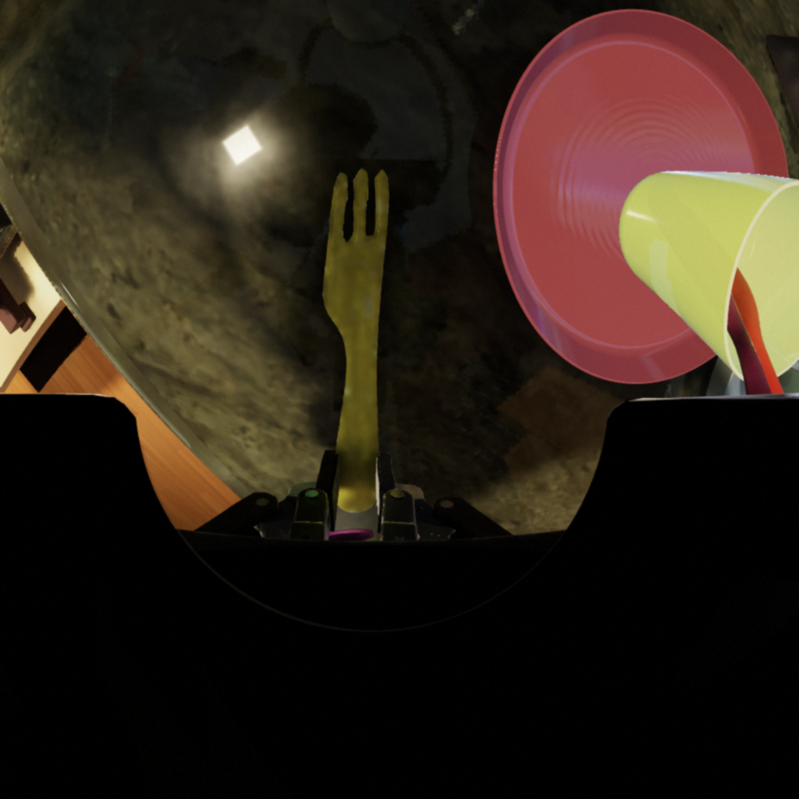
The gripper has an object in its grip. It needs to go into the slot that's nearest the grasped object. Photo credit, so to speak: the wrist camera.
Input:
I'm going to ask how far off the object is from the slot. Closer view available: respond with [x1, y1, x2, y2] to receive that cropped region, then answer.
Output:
[210, 380, 470, 640]
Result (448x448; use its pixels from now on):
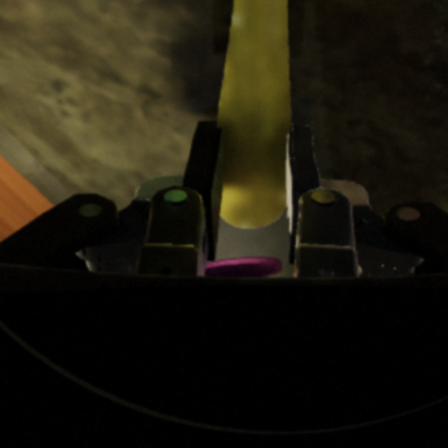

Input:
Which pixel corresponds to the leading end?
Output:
(251, 226)

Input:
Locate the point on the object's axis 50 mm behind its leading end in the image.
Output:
(249, 94)

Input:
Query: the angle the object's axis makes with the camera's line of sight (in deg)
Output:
44°

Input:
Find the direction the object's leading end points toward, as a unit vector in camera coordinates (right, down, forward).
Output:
[-0.05, 0.87, 0.49]

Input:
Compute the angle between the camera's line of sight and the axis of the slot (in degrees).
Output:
36°

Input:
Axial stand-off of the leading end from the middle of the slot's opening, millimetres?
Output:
15.7 mm

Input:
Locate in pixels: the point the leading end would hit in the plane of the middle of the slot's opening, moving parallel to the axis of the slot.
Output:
(257, 256)

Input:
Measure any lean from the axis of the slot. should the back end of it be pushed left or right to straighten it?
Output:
left

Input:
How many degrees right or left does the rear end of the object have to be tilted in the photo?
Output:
7° left.

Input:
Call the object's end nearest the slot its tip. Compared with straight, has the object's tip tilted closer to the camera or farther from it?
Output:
Closer to the camera.

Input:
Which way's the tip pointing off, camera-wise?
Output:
Toward the camera.

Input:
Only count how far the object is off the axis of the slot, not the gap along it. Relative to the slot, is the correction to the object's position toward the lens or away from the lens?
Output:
Toward the lens

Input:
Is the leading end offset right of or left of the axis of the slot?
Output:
right

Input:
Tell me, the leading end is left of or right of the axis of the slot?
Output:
right

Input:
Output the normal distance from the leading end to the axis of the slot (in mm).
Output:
9.4 mm
